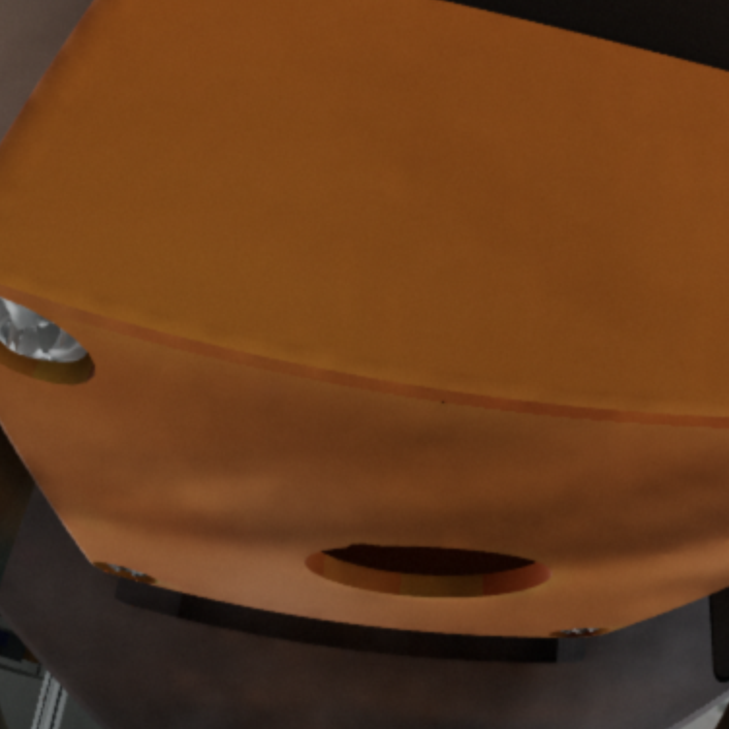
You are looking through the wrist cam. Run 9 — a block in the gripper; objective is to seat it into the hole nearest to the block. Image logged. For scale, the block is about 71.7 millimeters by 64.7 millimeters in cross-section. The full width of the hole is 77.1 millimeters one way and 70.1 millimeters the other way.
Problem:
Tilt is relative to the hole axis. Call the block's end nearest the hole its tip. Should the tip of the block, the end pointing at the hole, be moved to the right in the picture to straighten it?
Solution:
Yes
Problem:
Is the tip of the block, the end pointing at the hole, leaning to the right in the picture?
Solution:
No
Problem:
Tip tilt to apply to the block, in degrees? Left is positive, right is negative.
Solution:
-16°
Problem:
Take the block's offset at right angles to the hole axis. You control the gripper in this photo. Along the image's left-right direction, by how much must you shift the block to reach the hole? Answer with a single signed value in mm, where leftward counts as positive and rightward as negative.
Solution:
+2.8 mm
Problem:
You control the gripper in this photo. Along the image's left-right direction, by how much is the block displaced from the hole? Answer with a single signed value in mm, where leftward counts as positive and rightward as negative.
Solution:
-2.8 mm
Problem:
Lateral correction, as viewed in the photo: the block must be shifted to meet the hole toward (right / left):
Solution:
Left
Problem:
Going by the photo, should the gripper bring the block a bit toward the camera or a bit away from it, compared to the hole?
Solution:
A bit away from the camera, 1.3 mm.
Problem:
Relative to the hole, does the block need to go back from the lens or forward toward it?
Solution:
Back from the lens, 1.3 mm.
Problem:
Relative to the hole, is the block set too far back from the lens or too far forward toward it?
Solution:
Too far forward toward the lens, 1.3 mm.
